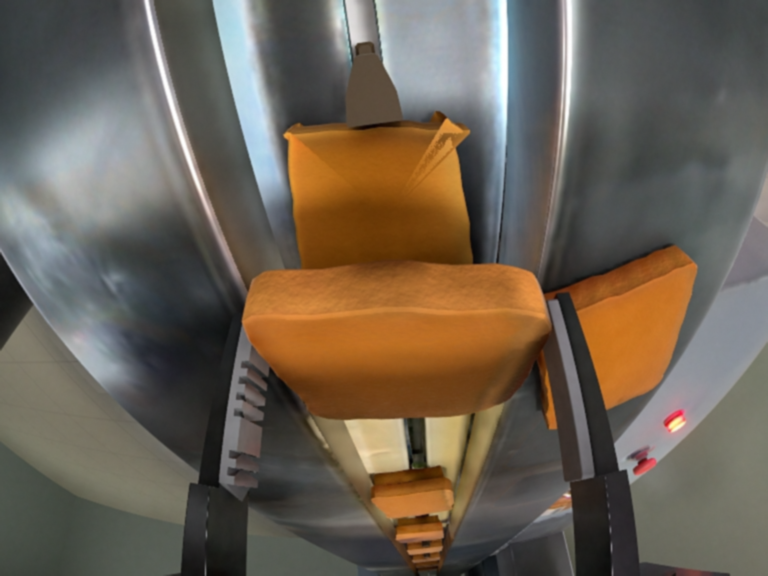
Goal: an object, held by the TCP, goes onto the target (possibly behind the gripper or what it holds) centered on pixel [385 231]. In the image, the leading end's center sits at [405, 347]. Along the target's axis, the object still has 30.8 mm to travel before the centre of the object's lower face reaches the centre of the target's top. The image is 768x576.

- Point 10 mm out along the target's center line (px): [386, 246]

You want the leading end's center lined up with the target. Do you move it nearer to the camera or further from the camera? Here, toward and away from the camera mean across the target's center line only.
Nearer

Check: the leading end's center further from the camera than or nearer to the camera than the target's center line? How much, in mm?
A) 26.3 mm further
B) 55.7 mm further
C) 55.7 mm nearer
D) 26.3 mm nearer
A
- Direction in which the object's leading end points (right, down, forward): [-0.01, -0.83, 0.56]
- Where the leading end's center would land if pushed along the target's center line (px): [398, 288]

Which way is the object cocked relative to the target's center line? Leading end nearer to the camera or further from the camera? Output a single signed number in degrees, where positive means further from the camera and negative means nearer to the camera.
-16

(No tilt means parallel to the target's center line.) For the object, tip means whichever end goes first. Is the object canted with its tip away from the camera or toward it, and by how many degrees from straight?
Tip toward the camera, 16°

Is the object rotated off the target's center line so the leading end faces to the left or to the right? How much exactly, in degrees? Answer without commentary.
Right, 4 degrees

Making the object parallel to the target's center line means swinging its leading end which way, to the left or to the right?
Left
